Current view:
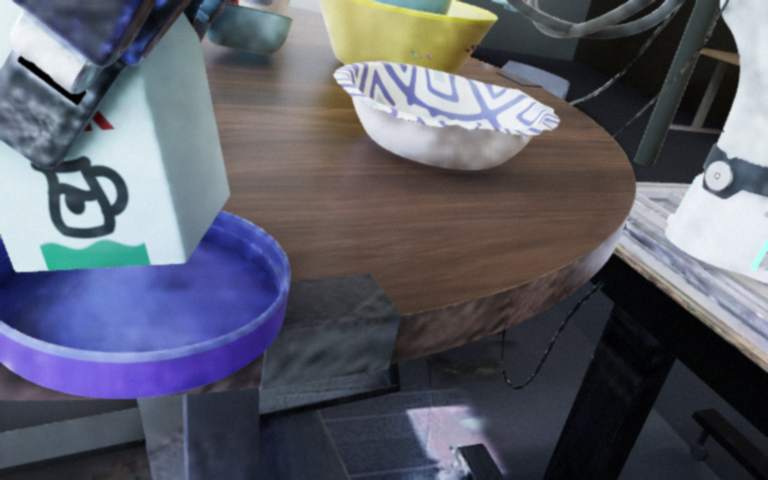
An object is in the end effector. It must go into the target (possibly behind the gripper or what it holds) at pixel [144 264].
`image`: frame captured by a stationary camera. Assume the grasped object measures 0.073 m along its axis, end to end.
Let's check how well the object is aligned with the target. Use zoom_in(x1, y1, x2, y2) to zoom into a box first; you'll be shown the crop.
zoom_in(0, 40, 410, 450)
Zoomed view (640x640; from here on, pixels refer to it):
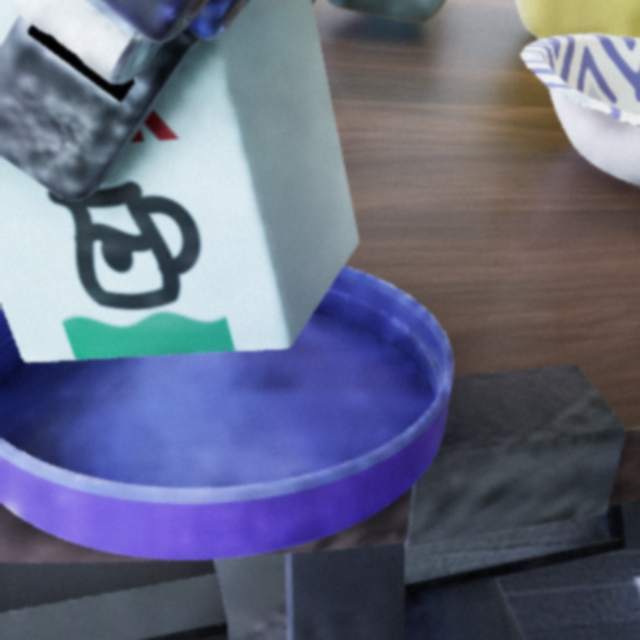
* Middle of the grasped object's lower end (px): (210, 297)
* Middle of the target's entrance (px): (225, 349)
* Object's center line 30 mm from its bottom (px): (169, 156)
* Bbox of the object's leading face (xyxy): [21, 243, 361, 365]
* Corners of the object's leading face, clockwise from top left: (21, 365), (146, 256), (361, 243), (291, 350)
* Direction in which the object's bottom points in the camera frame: [0.08, 0.89, 0.44]
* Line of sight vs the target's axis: 59°
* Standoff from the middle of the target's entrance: 0.91 cm
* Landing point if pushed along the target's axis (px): (210, 336)
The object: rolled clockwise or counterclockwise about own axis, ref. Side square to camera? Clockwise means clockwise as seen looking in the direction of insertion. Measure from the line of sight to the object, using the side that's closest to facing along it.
Clockwise
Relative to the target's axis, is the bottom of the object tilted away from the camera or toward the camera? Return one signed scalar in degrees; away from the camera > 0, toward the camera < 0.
-6
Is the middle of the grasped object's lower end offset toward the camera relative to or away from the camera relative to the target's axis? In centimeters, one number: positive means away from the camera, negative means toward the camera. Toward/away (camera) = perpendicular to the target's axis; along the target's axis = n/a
+0.56
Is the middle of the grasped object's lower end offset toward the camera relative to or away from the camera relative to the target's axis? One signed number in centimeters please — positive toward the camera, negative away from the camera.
-0.56
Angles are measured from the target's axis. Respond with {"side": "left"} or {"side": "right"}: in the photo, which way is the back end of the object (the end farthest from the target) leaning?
{"side": "left"}
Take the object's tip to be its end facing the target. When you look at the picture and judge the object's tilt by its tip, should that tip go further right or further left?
The tip should go further left.
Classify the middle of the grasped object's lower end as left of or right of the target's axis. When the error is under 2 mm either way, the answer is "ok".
Left
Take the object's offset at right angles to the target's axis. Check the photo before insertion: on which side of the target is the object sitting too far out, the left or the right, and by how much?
The left, 2.8 mm
